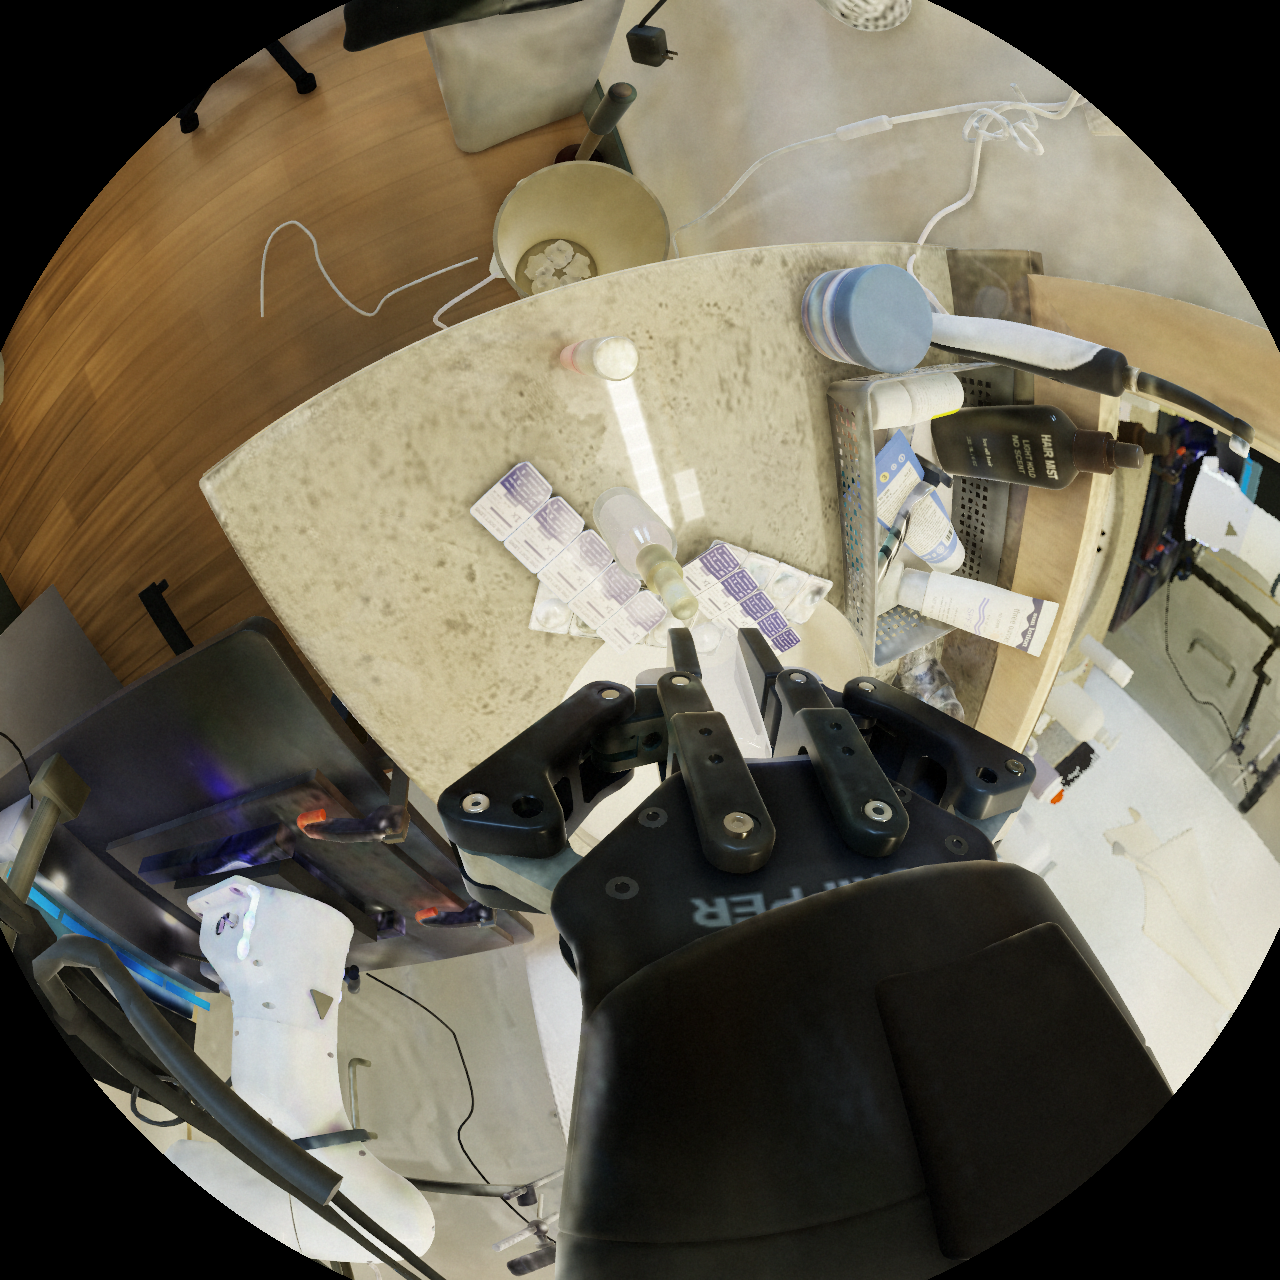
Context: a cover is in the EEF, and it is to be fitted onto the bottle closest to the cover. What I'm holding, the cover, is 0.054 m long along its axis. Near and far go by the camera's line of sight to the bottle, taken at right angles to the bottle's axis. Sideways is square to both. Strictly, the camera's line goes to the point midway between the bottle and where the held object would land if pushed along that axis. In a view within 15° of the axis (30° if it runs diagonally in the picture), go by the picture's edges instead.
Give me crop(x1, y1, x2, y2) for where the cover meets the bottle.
crop(610, 570, 780, 740)
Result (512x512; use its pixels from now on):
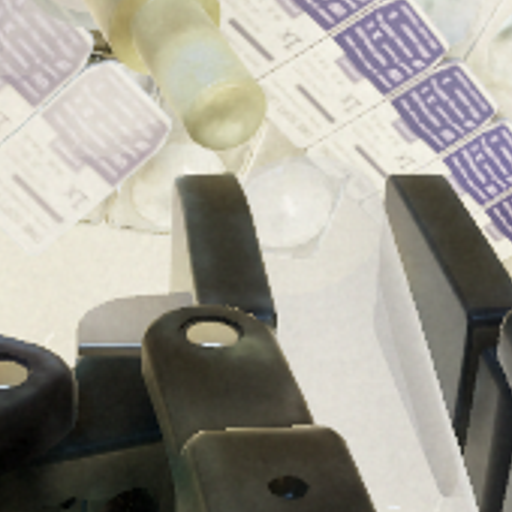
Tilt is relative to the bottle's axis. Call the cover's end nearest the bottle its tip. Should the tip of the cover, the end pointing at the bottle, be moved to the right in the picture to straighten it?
No
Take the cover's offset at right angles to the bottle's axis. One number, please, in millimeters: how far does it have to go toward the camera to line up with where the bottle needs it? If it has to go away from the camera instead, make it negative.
-2.7 mm
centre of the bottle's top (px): [229, 117]
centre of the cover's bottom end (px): [297, 227]
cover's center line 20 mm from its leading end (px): [326, 338]
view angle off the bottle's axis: 36°
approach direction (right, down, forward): [-0.26, -0.54, 0.80]
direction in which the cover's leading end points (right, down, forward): [-0.05, -0.60, 0.80]
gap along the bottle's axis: 2.99 cm
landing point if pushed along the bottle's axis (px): [217, 106]
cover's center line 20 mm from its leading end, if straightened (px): [363, 327]
